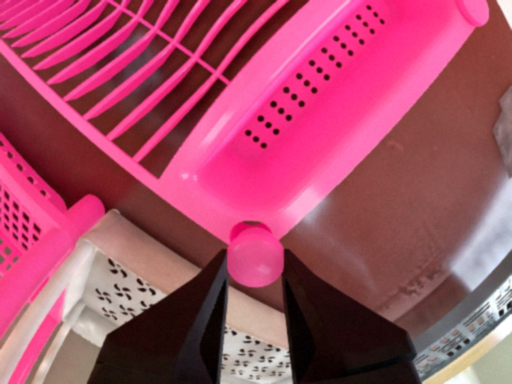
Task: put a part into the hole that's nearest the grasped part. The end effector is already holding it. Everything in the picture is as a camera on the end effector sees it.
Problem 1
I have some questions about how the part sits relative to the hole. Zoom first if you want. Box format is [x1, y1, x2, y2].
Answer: [210, 180, 320, 290]
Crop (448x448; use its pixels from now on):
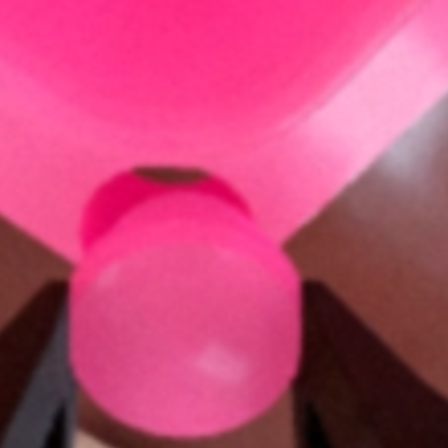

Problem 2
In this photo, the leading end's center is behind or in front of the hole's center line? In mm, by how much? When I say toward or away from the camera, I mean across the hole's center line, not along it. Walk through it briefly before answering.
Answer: Leading end at x=184, y=267, hole at x=167, y=235
Gap along the axis ≈ 3.3 mm
Pushed straight in, it lands at x=184, y=252
Its miss has a component of 16.2 px away from the viewer
Scale that way ≈ 5.87 px/mm
Offset = 16.2 / 5.87 = 2.8 mm
=> 2.8 mm behind

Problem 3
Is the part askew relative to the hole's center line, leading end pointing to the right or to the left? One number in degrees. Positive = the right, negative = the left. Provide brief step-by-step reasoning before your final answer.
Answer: Leading end at x=184, y=267
20 mm back along its center line: x=184, y=345
If it were straight, that would be at x=182, y=369
The difference has a component of 1.5 px to the right
At about 8.58 px/mm, that's 1.5 / 8.58 = 0.2 mm
Its rear end leans asin(0.2 / 20) = 1° that way, so its leading end points to the left
=> -1

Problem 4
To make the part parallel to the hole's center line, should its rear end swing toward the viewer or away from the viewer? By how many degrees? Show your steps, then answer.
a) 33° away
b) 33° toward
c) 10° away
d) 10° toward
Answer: If it were straight, the part would be seen about 38° from end-on
It's seen about 28° from end-on
Its rear end leans 38 - 28 = 10° toward the viewer, so its leading end points away from the viewer
=> c

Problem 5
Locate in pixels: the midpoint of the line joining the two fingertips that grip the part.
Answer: x=184, y=320
